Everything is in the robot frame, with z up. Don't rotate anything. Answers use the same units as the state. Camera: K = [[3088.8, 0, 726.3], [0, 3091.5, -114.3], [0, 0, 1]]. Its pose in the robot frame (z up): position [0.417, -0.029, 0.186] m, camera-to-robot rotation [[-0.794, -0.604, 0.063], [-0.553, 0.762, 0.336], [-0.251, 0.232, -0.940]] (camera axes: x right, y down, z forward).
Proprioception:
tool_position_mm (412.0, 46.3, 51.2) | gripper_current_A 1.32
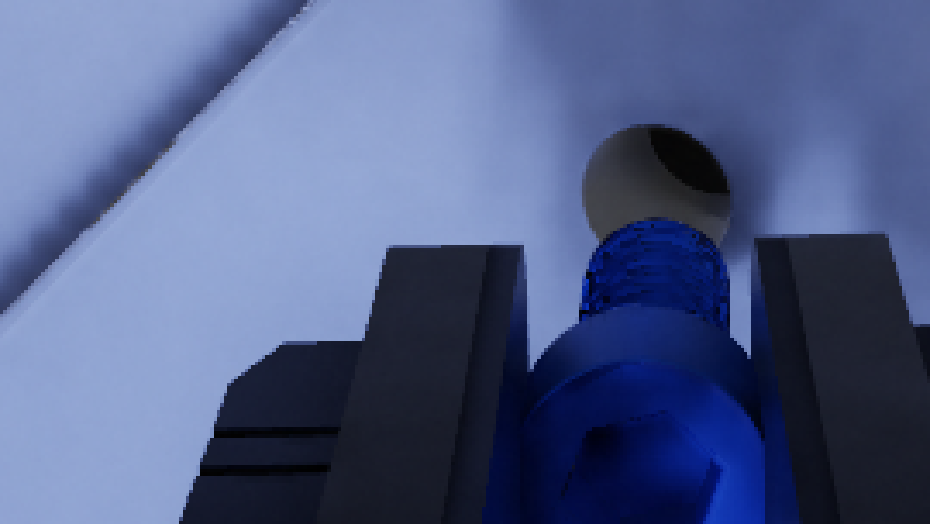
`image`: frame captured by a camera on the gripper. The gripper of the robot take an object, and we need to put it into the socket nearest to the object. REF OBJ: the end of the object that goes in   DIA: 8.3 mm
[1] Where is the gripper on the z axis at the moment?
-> 51.2
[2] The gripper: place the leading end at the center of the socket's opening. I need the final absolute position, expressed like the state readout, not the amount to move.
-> (415.1, 45.0, 45.1)
